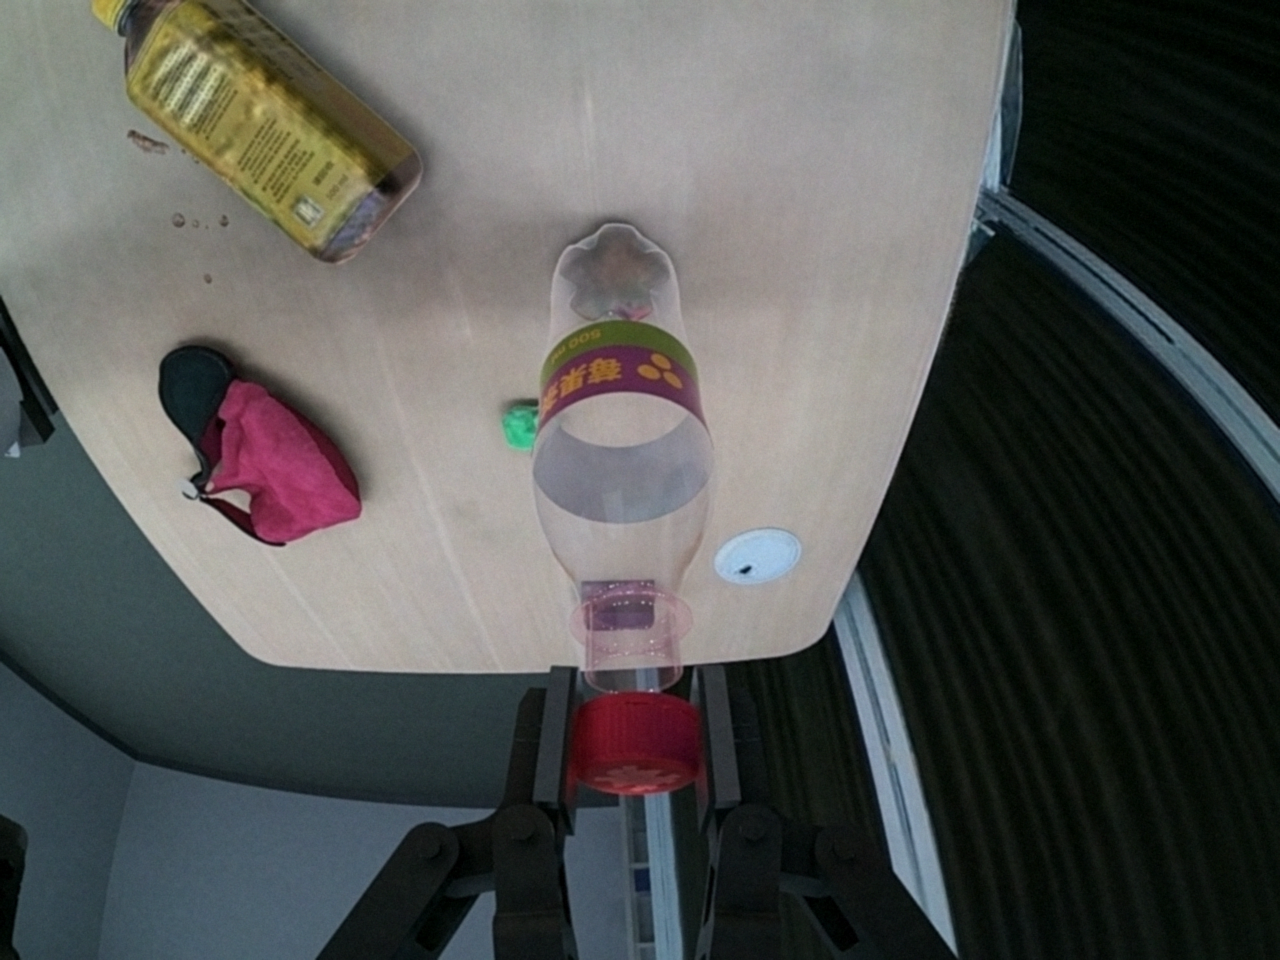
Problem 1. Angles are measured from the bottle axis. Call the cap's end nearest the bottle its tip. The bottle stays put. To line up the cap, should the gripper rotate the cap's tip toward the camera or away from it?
Rotate the tip 1.9° toward the camera.
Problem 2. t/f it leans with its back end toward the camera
true
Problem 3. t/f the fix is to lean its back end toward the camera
false
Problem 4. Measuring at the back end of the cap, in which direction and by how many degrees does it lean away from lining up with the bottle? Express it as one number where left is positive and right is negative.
+3.3°
